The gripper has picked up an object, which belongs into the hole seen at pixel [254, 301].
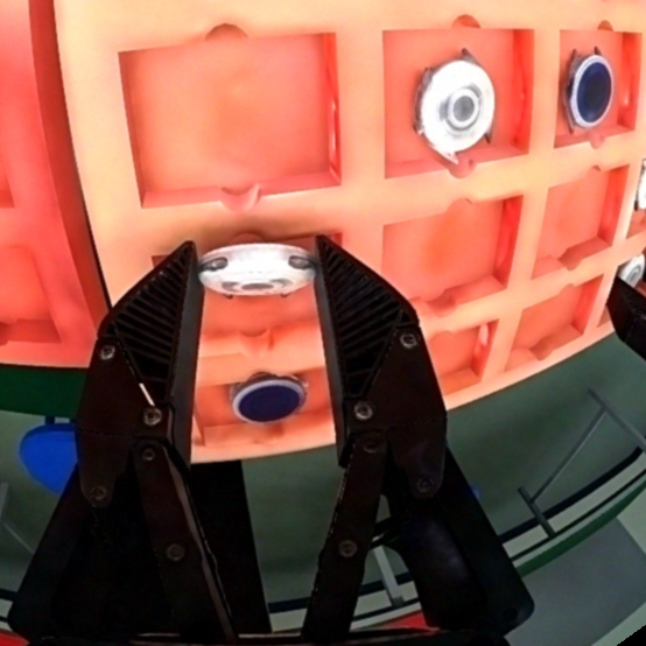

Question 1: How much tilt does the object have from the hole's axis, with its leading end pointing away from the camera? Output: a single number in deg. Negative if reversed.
-38
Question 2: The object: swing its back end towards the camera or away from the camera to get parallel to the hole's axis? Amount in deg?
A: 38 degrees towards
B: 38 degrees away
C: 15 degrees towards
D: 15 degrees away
A
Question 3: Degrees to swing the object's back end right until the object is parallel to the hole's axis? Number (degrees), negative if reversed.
11
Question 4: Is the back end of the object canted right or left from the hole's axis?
left
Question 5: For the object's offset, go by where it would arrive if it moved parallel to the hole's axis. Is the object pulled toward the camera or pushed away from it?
pulled
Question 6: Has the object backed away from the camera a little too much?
No
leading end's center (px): [256, 259]
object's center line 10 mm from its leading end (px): [257, 286]
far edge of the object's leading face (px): [267, 275]
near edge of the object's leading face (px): [243, 240]
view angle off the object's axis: 72 degrees
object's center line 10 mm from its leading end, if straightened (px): [260, 275]
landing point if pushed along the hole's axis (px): [250, 235]
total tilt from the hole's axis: 39 degrees
